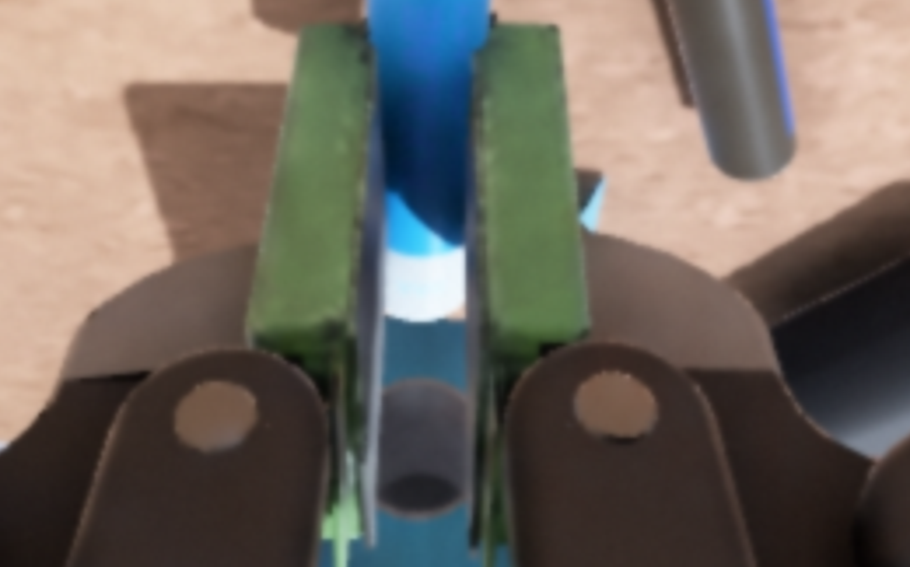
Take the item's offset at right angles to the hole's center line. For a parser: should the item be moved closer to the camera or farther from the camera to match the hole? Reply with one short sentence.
It should be moved closer to the camera.

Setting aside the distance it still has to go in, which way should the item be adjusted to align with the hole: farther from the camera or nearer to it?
Nearer

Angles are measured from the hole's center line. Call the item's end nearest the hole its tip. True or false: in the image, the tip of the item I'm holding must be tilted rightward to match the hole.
True

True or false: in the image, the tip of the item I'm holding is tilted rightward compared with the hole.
False

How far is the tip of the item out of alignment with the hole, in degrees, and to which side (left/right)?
2 degrees, left

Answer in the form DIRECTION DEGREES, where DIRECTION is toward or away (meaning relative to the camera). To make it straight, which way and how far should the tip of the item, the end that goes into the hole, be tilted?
away 14
